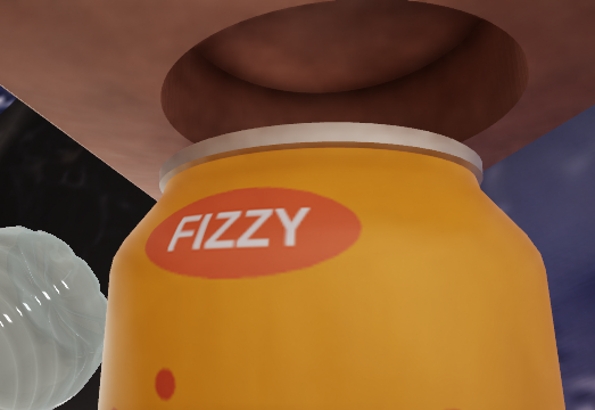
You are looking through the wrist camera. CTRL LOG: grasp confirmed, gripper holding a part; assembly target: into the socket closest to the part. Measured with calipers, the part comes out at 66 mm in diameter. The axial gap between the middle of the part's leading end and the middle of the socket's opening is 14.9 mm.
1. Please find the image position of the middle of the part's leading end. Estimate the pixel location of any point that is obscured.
(315, 183)

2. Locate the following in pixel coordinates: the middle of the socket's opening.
(333, 119)

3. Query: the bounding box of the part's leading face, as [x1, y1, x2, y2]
[160, 121, 481, 211]

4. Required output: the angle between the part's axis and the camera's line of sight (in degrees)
75°

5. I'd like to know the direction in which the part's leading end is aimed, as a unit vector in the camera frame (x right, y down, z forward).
[0.00, -0.98, 0.21]

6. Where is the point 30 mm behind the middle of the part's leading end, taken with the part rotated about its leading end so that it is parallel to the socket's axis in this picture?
(319, 358)

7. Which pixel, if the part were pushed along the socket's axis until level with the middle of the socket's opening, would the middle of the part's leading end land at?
(313, 107)

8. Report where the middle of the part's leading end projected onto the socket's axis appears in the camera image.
(336, 190)

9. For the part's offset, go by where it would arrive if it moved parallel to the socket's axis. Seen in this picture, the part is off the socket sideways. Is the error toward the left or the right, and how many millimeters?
Toward the left, 3.9 mm

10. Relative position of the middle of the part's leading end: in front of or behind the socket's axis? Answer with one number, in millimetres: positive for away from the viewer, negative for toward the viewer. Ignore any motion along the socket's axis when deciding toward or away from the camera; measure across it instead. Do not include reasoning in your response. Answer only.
-6.0

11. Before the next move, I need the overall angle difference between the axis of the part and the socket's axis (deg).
0°
